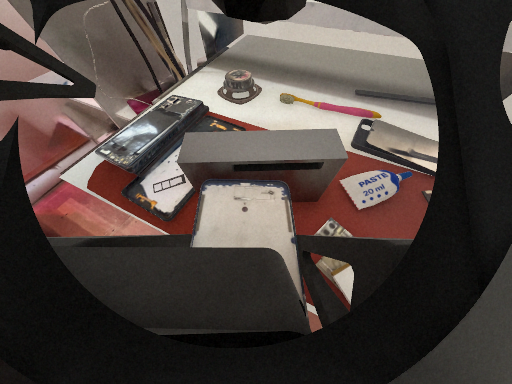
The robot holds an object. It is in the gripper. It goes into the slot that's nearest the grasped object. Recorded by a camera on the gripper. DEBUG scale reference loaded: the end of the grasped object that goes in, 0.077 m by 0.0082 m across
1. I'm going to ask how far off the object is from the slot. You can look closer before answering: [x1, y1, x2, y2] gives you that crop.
[120, 120, 380, 380]
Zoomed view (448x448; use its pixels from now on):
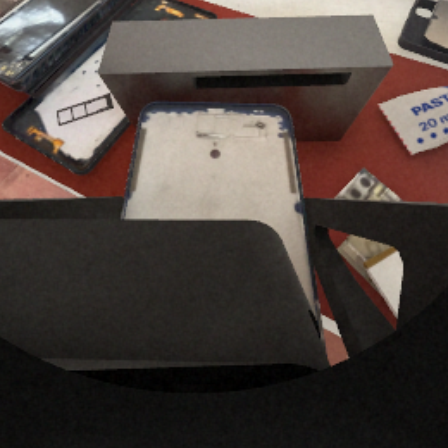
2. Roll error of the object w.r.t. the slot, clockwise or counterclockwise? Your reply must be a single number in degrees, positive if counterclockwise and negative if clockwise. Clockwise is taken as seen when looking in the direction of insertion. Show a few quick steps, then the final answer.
Across its leading end, its midline runs from [150, 104] to [281, 107]
Matched to the slot, that would run from [152, 107] to [282, 104]
So it's rolled about 5° clockwise
Final answer: -5
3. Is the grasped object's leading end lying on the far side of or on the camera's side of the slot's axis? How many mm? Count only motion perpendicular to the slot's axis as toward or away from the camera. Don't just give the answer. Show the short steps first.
Leading end at [217, 106], slot at [270, 81]
Gap along the axis ≈ 6.3 mm
Pushed straight in, it lands at [217, 96]
Its miss has a component of 12.8 px away from the camera
Scale that way ≈ 1.17 px/mm
Offset = 12.8 / 1.17 = 10.9 mm
Final answer: far side, 10.9 mm
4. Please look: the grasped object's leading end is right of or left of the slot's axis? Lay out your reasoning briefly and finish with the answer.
Leading end at [217, 106], slot at [270, 81]
Gap along the axis ≈ 6.3 mm
Pushed straight in, it lands at [217, 96]
Its miss has a component of 54.2 px left
Scale that way ≈ 1.91 px/mm
Offset = 54.2 / 1.91 = 28.4 mm
Final answer: left
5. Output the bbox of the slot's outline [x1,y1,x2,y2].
[191, 72, 352, 89]
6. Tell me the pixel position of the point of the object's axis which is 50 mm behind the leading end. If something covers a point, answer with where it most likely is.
[215, 200]
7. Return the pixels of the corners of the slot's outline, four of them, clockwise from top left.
[191, 76], [352, 72], [345, 84], [194, 89]
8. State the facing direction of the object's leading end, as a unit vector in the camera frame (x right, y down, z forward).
[-0.02, -0.86, 0.51]
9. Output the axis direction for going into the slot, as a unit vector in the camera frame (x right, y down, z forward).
[-0.02, -0.86, 0.50]
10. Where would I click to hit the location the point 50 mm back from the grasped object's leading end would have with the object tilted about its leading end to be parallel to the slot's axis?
[215, 201]
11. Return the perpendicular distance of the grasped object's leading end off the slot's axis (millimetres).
30.4 mm
